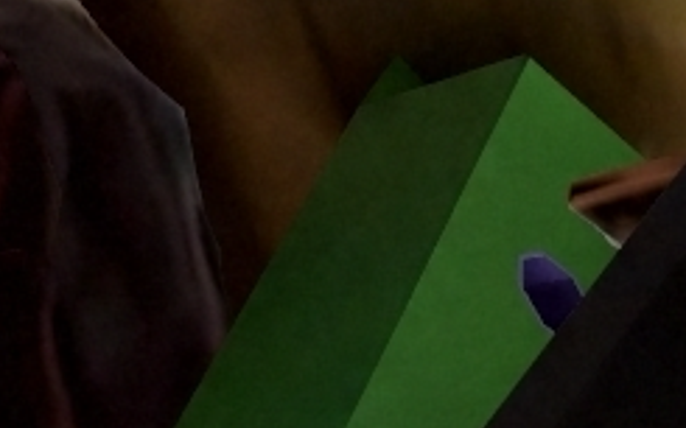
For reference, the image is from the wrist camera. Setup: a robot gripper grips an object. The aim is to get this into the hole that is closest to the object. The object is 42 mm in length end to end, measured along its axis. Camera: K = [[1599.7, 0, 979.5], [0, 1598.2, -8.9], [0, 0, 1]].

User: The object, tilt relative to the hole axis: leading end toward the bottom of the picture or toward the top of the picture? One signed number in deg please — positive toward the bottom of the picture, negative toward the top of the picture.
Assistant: 1

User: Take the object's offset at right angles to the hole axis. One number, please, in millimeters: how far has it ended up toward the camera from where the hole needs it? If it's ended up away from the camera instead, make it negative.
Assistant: +3.0 mm

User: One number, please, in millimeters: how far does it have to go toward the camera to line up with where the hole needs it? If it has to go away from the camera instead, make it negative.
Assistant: -3.0 mm
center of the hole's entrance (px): x=557, y=300
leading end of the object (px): x=585, y=222
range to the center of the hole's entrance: 13.4 cm
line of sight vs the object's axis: 44 deg
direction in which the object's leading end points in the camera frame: [-0.83, 0.25, 0.50]
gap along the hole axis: 7.7 mm
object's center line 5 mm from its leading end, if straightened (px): x=632, y=211
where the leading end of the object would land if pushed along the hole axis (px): x=516, y=238
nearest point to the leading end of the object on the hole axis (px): x=626, y=286
